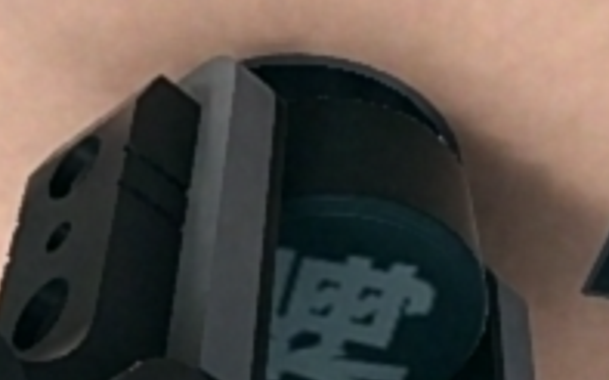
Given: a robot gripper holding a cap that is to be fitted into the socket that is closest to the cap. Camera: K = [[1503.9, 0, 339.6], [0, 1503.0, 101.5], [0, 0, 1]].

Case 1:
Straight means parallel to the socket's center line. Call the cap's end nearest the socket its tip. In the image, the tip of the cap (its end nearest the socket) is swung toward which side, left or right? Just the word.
left

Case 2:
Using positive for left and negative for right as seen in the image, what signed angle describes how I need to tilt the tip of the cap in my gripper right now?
-3°

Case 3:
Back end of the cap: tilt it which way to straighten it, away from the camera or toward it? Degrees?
Away from the camera, 6°

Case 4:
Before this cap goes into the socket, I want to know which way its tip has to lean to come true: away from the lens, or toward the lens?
Toward the lens

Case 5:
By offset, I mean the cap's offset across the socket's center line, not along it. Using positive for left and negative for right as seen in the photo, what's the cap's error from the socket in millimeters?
-2.3 mm

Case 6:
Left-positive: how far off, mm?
-2.3 mm
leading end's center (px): [320, 214]
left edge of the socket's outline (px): [149, 170]
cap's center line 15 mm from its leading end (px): [327, 325]
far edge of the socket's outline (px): [296, 272]
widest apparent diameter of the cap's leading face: 300 px
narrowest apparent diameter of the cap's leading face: 222 px
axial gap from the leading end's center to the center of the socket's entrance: 5.4 mm
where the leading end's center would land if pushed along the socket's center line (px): [321, 175]
